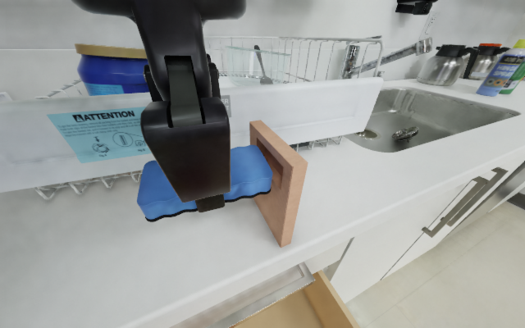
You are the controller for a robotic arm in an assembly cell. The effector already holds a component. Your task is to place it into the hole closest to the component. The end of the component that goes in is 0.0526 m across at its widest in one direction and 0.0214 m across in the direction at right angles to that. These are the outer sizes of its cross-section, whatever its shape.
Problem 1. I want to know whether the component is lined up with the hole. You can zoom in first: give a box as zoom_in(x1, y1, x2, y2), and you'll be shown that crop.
zoom_in(60, 70, 280, 290)
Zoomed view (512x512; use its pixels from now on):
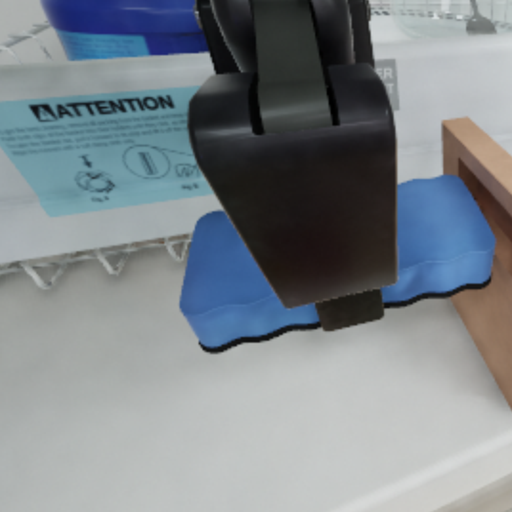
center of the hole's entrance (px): (484, 213)
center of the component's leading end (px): (476, 224)
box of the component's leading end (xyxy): [459, 174, 499, 279]
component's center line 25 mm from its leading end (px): (420, 235)
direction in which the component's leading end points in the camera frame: [0.94, -0.18, 0.29]
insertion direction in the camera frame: [0.91, -0.23, 0.35]
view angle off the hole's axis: 68°
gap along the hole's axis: 2.2 mm
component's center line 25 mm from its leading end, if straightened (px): (421, 238)
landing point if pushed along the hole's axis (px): (481, 223)
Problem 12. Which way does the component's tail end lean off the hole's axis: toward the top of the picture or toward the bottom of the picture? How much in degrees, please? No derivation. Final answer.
3° up
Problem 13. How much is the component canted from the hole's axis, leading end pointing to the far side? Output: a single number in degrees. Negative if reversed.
-4
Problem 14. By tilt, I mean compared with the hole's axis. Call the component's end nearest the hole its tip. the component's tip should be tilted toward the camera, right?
no
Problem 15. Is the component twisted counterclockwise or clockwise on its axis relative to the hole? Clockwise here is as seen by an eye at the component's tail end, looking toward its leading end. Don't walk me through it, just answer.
clockwise
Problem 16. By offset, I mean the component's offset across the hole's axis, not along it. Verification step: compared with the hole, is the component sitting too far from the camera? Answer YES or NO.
YES
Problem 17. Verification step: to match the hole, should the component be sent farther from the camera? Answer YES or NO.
NO
